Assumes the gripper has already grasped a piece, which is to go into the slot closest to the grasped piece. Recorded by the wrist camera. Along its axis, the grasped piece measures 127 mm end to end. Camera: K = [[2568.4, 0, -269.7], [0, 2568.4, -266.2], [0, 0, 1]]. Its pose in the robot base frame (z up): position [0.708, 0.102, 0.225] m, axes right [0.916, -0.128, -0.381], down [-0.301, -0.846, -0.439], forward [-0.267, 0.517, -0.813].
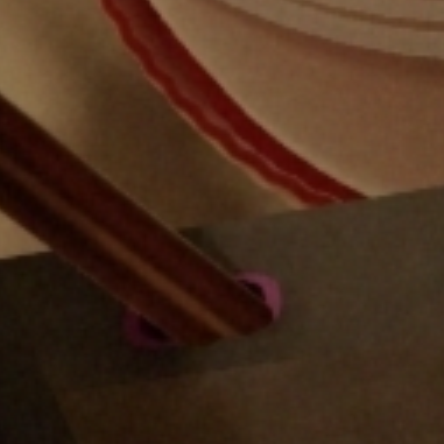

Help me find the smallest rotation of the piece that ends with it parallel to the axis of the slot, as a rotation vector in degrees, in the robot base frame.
[-10, 11, -4]
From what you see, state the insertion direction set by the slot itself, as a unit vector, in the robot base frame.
[0.00, -0.33, -0.95]
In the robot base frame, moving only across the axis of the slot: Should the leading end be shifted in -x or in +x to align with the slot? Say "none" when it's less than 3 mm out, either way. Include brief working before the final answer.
Move right ≈ -0.9 mm, along [0.97, 0.25, -0.08]
Move away from the camera ≈ 2.6 mm, along [-0.26, 0.91, -0.31]
x: -0.9 × 0.97 + 2.6 × -0.26 = -1.5 mm
So: none
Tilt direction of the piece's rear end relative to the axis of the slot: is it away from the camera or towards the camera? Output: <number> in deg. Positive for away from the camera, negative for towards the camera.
-6
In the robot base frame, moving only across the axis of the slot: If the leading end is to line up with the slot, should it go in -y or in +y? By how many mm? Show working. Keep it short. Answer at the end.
Move right ≈ -0.9 mm, along [0.97, 0.25, -0.08]
Move away from the camera ≈ 2.6 mm, along [-0.26, 0.91, -0.31]
y: -0.9 × 0.25 + 2.6 × 0.91 = 2.1 mm
So: +y, 2.1 mm
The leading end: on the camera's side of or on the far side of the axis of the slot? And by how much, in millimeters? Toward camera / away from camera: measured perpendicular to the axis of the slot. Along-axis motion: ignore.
Camera's side, 2.6 mm
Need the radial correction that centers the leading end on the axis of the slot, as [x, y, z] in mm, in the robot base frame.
[-1.5, 2.2, -0.8]
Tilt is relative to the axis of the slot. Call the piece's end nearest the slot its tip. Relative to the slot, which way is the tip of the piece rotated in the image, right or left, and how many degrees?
Right, 14 degrees
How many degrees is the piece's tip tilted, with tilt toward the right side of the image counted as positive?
14°
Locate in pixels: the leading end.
(225, 325)
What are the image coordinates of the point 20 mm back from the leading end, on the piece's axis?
(56, 197)
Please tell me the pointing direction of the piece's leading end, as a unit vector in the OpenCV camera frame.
[0.58, 0.49, 0.65]
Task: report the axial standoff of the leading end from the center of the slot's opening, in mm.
1.2 mm
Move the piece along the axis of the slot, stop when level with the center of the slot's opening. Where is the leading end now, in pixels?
(231, 337)
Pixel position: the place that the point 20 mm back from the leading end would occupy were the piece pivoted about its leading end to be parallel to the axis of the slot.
(119, 120)
